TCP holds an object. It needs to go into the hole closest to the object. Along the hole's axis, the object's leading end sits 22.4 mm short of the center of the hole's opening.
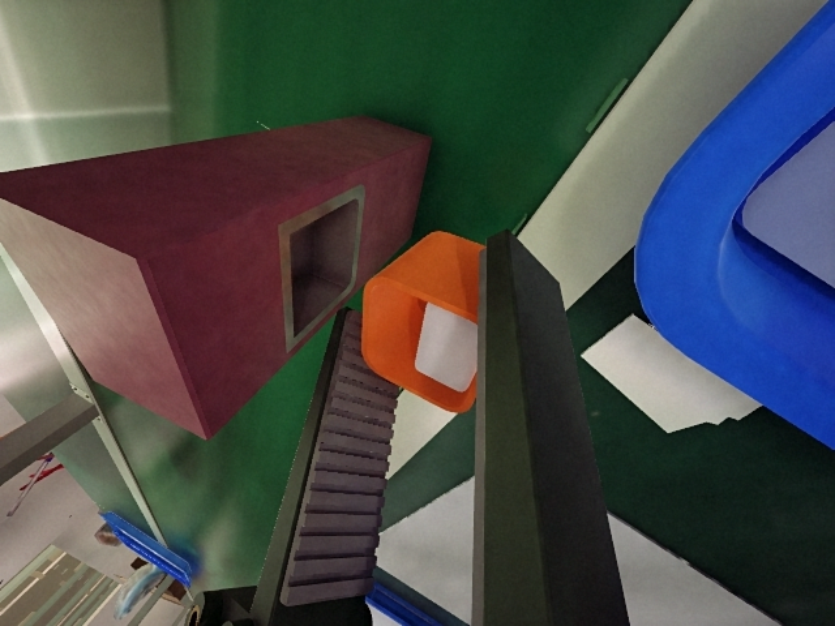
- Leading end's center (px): [394, 292]
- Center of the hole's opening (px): [327, 265]
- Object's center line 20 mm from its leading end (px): [457, 320]
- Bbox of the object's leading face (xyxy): [360, 230, 426, 359]
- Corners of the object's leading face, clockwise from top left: [364, 277], [426, 230], [414, 302], [360, 359]
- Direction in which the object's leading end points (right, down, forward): [-0.87, -0.39, 0.28]
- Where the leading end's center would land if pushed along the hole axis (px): [327, 265]

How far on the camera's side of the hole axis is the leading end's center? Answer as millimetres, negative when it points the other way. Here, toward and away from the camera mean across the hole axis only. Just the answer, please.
0.2

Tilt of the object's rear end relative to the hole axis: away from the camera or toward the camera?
Toward

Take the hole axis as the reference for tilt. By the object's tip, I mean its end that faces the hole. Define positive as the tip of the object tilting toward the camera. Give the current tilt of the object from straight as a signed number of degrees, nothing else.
-8

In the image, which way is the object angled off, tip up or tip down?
Tip up

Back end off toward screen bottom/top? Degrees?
Toward screen bottom, 2°
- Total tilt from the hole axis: 8 degrees
